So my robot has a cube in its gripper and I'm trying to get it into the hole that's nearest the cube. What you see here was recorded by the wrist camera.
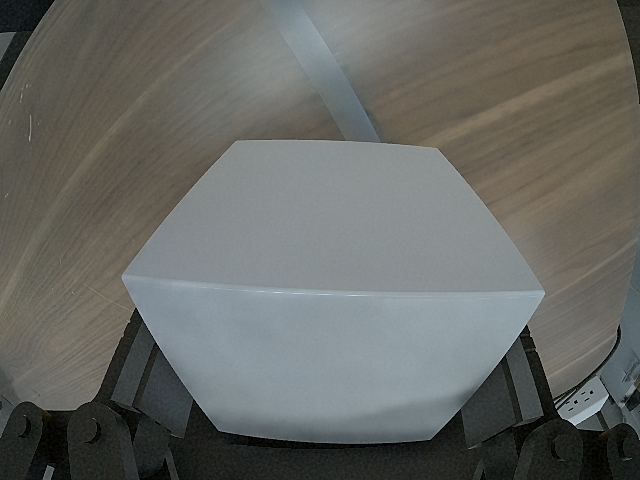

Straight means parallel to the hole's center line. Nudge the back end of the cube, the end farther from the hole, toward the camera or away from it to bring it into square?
Away from it

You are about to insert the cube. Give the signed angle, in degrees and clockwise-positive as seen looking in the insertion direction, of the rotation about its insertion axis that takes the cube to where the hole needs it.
-3°

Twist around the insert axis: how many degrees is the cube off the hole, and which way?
3°, clockwise

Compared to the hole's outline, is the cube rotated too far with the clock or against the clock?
with

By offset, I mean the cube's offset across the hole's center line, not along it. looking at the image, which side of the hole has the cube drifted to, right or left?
right

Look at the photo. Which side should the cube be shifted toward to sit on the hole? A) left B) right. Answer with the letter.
A
